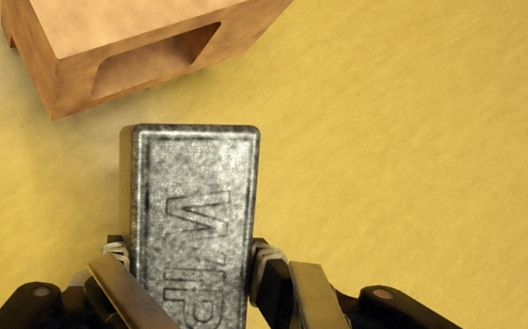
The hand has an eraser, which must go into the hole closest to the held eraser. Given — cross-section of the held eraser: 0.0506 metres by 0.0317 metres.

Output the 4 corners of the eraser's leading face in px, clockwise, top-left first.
(120, 124), (135, 122), (261, 124), (226, 126)

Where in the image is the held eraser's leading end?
(186, 124)

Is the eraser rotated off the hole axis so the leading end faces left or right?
Right

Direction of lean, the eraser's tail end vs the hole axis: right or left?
Left

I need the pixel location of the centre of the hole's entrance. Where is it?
(152, 63)

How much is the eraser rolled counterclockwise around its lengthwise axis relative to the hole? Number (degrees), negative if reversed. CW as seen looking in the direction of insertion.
+6

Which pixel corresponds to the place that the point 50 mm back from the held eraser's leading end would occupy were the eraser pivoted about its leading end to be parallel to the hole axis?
(241, 238)

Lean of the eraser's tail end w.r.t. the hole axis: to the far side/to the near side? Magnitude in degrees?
Far side, 9°

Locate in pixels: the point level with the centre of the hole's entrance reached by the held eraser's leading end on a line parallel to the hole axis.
(156, 61)

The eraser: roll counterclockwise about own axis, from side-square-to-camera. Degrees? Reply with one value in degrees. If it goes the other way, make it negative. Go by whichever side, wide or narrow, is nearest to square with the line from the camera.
-20

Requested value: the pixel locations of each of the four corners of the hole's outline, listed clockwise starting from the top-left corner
(100, 59), (225, 19), (191, 66), (87, 102)
